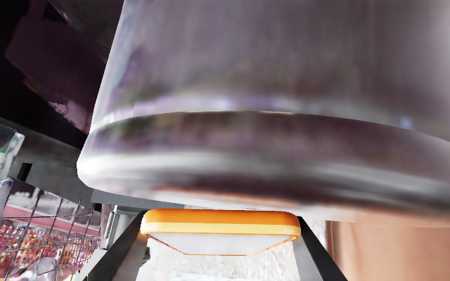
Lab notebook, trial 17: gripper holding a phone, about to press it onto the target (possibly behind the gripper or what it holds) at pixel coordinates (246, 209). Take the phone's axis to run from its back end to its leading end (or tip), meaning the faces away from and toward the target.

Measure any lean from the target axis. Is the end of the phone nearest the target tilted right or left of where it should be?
left
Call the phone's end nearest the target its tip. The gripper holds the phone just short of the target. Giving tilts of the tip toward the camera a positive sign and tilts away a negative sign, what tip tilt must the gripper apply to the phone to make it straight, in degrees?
+12°
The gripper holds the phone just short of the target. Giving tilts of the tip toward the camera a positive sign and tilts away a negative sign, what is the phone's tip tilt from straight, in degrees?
-12°
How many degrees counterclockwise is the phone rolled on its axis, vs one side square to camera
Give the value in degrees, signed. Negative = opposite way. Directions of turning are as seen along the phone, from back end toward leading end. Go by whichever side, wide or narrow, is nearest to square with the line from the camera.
-1
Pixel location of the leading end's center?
(219, 233)
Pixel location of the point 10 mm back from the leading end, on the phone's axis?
(219, 246)
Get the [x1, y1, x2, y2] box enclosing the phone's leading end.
[141, 205, 301, 244]
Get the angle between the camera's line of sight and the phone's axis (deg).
82 degrees
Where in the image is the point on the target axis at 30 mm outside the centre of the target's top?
(244, 243)
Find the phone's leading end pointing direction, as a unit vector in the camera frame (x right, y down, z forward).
[0.01, -0.85, 0.53]
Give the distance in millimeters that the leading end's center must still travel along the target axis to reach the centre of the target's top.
21.7 mm
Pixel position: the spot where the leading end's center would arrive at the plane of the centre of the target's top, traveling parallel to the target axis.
(222, 205)
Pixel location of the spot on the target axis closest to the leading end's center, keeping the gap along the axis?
(244, 233)
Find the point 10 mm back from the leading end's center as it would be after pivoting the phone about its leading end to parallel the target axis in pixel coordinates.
(218, 246)
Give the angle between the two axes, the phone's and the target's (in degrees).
14 degrees
